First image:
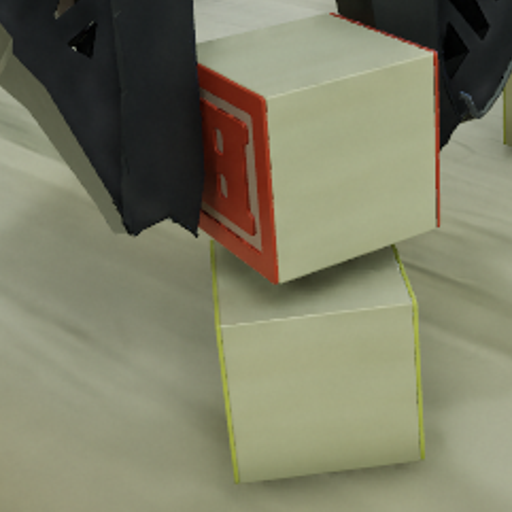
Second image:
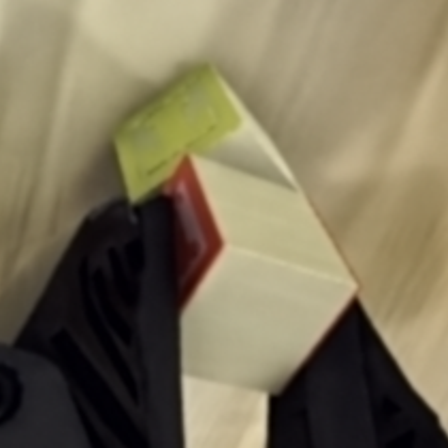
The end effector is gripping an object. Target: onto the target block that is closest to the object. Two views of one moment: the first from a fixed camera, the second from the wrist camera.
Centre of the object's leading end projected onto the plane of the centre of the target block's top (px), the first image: (312,256)
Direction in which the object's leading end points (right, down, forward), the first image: [0.06, 0.93, 0.37]
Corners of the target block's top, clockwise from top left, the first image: (208,237), (385,216), (418,302), (214,327)

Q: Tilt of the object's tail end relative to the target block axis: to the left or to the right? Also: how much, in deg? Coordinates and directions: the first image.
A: 1° right

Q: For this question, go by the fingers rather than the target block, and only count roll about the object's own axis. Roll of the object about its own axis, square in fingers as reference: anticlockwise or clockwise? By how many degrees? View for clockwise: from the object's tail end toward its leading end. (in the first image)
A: 8° anticlockwise

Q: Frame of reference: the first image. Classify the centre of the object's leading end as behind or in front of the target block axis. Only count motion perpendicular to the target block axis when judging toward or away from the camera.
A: Behind

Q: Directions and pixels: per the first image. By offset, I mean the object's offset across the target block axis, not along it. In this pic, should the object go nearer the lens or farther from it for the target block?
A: Nearer
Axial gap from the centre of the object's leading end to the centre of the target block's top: 6.0 mm

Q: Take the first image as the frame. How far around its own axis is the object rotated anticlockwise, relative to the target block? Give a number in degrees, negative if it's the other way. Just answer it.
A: 26

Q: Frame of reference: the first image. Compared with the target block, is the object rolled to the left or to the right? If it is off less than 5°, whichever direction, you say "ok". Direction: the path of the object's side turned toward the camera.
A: Right
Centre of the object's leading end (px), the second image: (214,227)
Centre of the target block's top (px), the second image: (224,204)
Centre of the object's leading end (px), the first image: (310,222)
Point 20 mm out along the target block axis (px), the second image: (252,265)
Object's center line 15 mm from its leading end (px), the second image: (233,275)
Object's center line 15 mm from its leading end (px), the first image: (304,135)
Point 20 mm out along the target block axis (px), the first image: (296,152)

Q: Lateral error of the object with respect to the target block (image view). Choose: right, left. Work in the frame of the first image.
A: Right
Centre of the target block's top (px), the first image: (306,267)

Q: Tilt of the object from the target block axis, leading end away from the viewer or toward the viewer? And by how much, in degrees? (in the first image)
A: 0°
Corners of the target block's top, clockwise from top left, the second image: (130,202), (243,121), (311,206), (208,278)
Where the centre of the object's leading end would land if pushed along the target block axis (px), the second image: (207,210)
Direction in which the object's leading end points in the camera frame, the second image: [-0.22, -0.49, 0.84]
